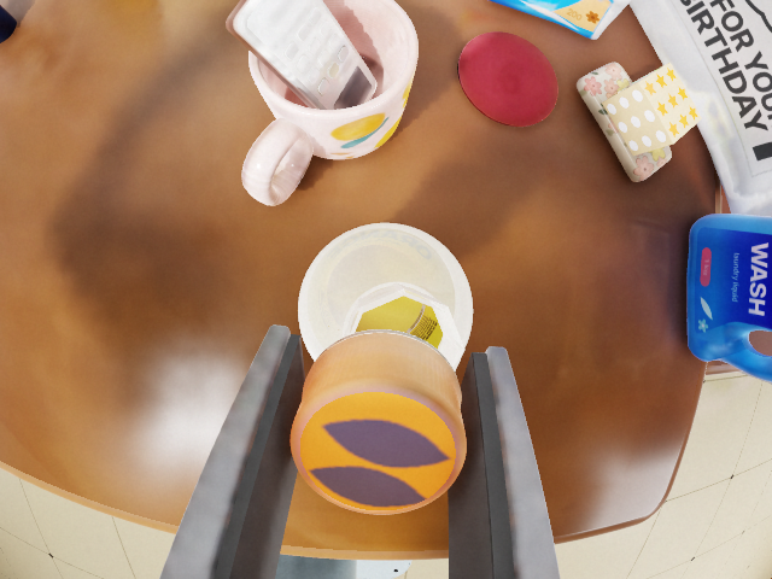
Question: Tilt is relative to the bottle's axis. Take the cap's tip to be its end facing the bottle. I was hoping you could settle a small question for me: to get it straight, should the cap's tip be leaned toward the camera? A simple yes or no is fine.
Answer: No
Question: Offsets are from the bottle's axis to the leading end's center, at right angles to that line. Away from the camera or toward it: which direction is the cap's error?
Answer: Away from the camera.
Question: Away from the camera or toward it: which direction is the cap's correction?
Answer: Toward the camera.
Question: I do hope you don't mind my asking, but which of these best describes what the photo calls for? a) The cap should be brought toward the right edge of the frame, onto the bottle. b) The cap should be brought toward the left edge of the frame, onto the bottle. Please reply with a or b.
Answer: a
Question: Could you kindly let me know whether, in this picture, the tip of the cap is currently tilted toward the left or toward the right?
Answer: The tip is tilted toward the right.
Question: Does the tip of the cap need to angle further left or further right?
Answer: Further left
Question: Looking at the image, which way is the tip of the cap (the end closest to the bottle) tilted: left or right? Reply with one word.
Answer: right
